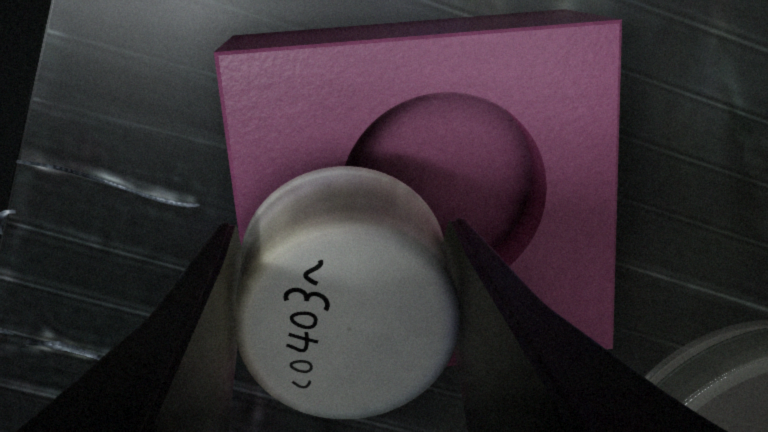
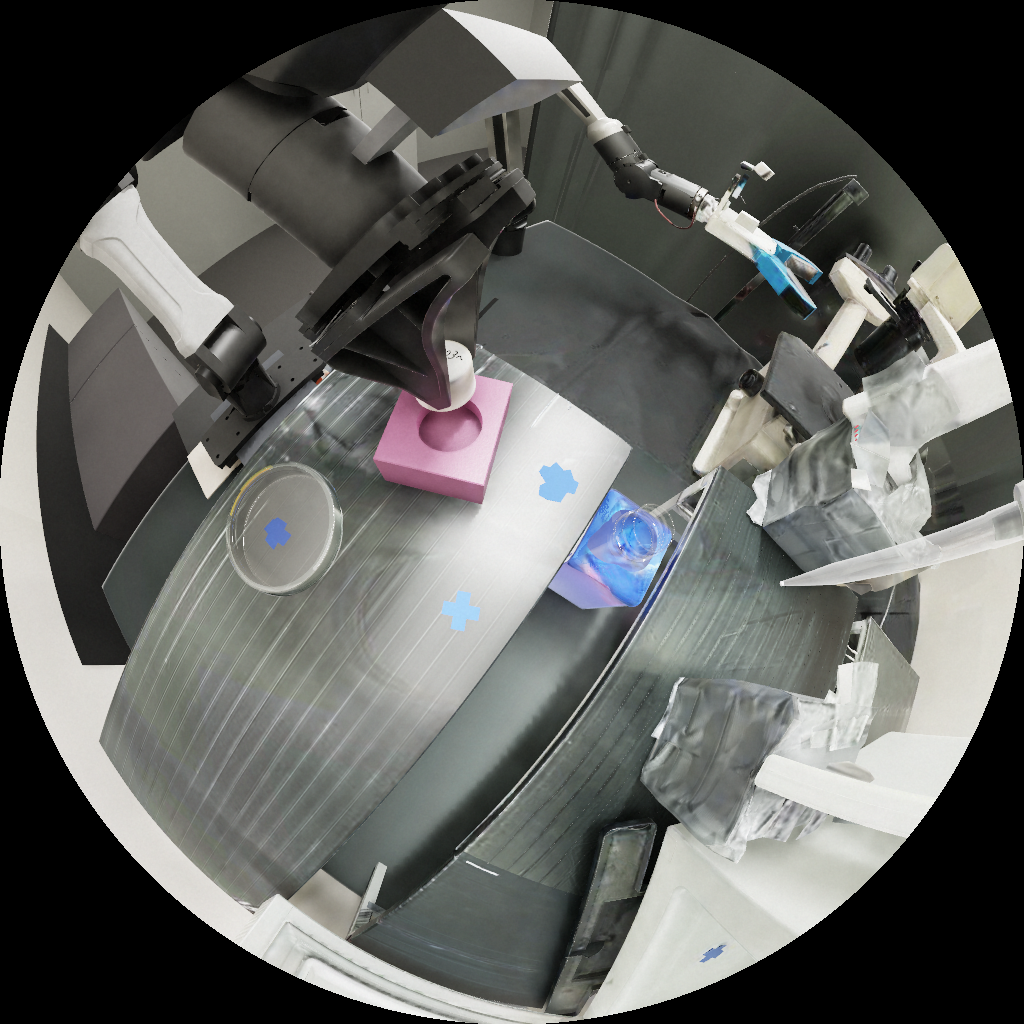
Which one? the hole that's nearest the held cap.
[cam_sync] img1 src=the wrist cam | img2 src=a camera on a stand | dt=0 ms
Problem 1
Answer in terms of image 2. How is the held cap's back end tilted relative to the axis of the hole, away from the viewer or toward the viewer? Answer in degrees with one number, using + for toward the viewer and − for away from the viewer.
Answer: -2
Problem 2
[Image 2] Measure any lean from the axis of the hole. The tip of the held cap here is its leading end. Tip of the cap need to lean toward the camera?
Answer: No
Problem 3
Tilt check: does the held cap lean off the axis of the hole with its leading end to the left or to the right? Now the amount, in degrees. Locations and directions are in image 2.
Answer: right, 4 degrees
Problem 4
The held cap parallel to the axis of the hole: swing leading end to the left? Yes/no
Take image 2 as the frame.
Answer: yes
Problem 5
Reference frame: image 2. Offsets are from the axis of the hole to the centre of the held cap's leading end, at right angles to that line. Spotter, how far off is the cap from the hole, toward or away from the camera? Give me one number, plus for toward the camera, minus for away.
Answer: -24 mm
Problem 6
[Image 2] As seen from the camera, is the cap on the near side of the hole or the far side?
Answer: far
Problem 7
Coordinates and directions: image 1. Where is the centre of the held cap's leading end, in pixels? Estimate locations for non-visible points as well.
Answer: (344, 262)
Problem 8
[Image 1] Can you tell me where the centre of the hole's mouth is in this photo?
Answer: (444, 196)
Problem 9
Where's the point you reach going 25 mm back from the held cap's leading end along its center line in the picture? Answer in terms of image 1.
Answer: (349, 327)
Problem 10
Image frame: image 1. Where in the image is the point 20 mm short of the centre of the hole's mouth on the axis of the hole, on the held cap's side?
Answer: (461, 228)
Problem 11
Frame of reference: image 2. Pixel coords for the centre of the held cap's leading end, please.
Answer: (444, 386)
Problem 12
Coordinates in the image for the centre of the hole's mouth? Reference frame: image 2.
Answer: (449, 422)
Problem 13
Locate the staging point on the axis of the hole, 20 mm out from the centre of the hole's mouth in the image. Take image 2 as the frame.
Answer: (447, 404)
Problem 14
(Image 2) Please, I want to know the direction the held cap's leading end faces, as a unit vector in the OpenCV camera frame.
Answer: [-0.03, 0.31, 0.95]
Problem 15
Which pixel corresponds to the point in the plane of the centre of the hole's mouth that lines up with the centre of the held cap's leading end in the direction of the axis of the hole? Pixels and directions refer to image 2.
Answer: (445, 392)
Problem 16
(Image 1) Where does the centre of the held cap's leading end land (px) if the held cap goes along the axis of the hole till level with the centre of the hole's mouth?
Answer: (342, 249)
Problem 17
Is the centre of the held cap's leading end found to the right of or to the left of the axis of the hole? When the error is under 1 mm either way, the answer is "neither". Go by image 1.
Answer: left
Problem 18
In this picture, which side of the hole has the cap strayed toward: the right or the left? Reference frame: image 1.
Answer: It has strayed toward the left.
